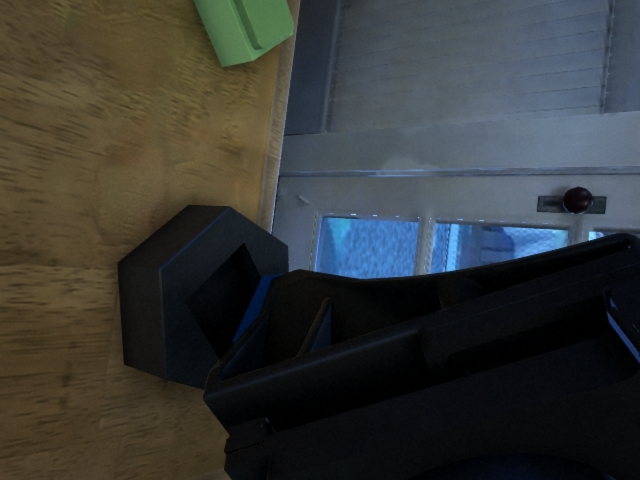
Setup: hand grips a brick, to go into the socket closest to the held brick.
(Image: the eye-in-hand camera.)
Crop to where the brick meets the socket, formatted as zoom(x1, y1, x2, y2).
zoom(70, 170, 380, 480)
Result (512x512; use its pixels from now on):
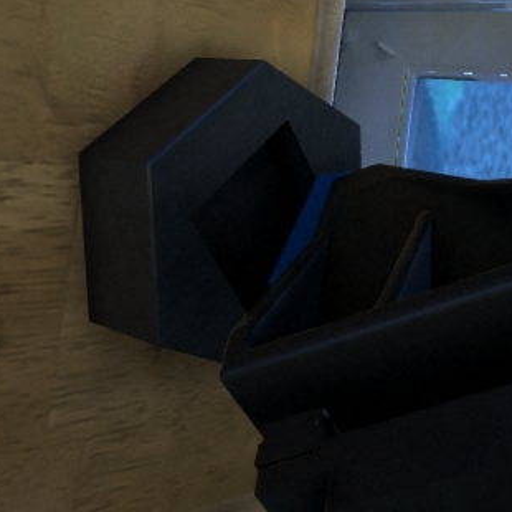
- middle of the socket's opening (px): (271, 223)
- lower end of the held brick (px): (326, 273)
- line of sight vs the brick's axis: 57 deg
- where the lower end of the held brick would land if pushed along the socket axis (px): (264, 258)
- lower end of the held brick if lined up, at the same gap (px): (334, 235)

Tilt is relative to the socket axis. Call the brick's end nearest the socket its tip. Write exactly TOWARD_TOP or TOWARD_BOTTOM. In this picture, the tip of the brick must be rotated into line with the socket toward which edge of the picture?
TOWARD_TOP

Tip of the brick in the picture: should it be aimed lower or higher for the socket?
higher

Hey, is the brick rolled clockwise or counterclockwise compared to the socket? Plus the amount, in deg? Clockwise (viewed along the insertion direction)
counterclockwise, 5 deg

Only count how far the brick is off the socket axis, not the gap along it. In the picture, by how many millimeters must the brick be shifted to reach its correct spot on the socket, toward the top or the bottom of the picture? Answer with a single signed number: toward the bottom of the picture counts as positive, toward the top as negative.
-8.9 mm

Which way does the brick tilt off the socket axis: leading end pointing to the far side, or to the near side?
near side
